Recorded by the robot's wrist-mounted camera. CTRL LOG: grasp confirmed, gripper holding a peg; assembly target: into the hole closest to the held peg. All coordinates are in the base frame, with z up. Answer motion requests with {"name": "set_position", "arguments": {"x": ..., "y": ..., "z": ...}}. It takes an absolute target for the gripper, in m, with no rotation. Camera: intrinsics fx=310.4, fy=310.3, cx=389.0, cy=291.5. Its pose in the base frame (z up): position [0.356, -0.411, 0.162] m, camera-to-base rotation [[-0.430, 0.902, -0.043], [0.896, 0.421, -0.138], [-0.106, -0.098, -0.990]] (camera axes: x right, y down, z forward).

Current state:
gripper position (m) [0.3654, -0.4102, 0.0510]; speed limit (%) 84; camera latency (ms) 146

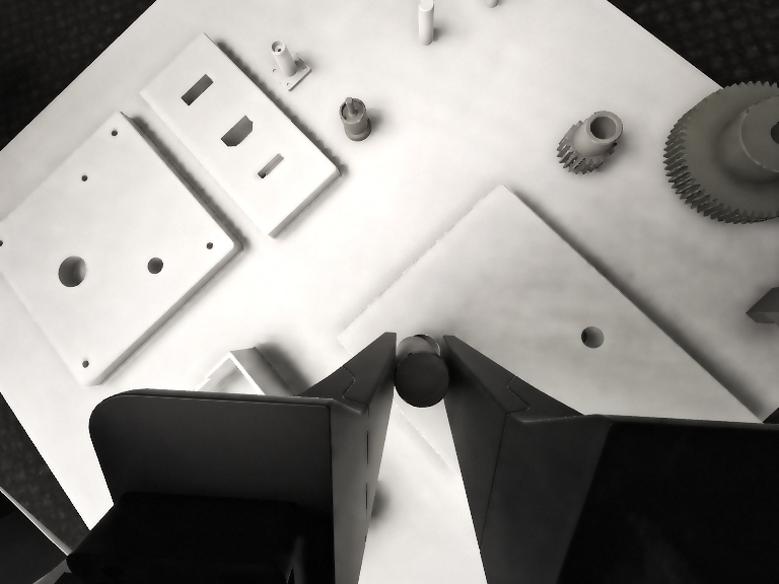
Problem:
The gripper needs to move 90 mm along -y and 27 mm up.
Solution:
{"name": "set_position", "arguments": {"x": 0.3654, "y": -0.5002, "z": 0.0780}}
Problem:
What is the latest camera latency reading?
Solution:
146 ms
